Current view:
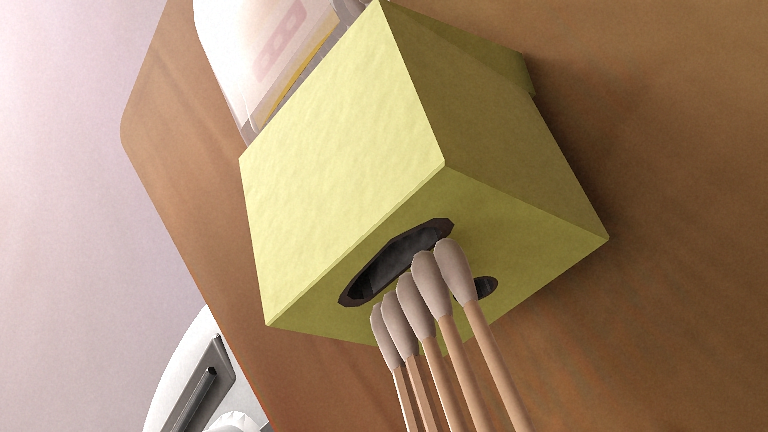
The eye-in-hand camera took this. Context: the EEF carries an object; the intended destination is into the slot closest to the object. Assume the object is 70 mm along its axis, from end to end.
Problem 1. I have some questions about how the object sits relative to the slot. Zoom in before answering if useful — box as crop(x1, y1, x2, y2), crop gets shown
crop(280, 102, 610, 432)
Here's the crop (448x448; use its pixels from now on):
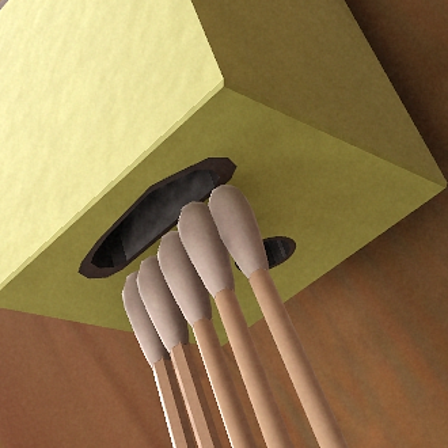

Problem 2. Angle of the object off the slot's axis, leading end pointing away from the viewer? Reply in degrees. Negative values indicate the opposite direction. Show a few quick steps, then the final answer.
If it were straight, the object would be seen about 59° from end-on
It's seen about 46° from end-on
Its back end leans 59 - 46 = 13° toward the viewer, so its leading end points away from the viewer
Final answer: 13

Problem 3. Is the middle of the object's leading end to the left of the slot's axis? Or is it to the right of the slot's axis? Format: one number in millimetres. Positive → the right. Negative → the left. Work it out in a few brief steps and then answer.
Leading end at (172, 231), slot at (147, 219)
Gap along the axis ≈ 2.8 mm
Pushed straight in, it lands at (166, 212)
Its miss has a component of 19.9 px to the right
Scale that way ≈ 8.42 px/mm
Offset = 19.9 / 8.42 = 2.4 mm
Final answer: 2.4
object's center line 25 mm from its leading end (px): (233, 410)
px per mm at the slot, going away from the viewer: 4.5
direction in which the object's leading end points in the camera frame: [-0.21, -0.62, 0.75]
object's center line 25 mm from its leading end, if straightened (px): (238, 434)
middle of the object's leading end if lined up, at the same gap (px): (153, 239)
